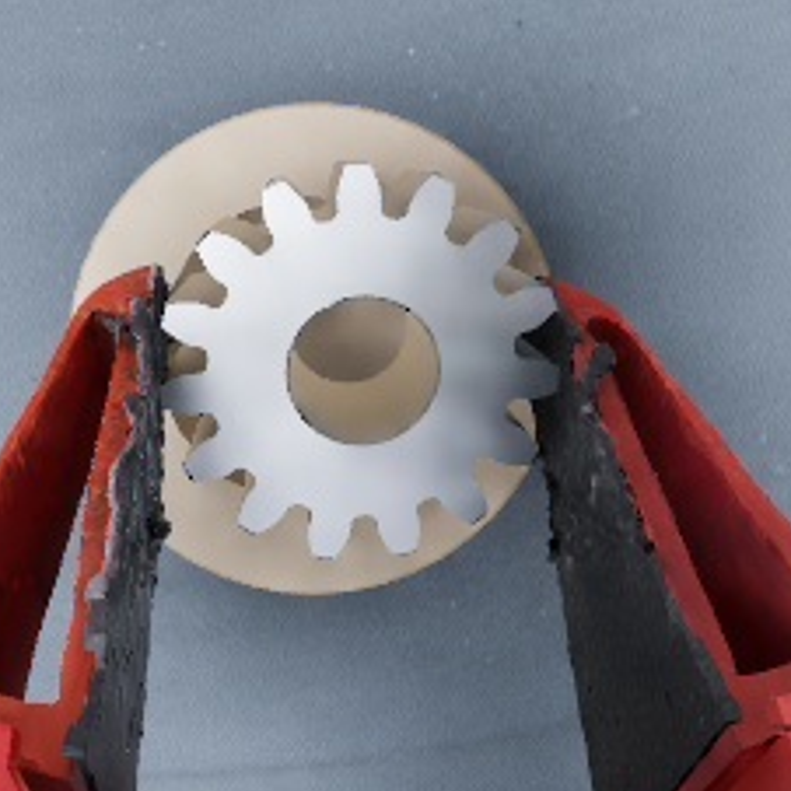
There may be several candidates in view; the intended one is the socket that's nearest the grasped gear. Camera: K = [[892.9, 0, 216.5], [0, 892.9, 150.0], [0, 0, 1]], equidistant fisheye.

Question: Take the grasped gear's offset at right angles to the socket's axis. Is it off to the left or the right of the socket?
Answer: right

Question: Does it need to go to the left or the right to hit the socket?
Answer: left

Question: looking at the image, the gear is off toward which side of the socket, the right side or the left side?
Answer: the right side

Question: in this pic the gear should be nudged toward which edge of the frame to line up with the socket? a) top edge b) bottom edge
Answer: b

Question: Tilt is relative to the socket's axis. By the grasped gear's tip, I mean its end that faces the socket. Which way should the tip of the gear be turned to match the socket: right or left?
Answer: Right

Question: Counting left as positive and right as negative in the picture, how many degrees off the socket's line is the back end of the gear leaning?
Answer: -6°

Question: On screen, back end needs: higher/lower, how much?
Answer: Higher, 10°

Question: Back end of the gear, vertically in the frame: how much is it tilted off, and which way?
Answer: 10°, down
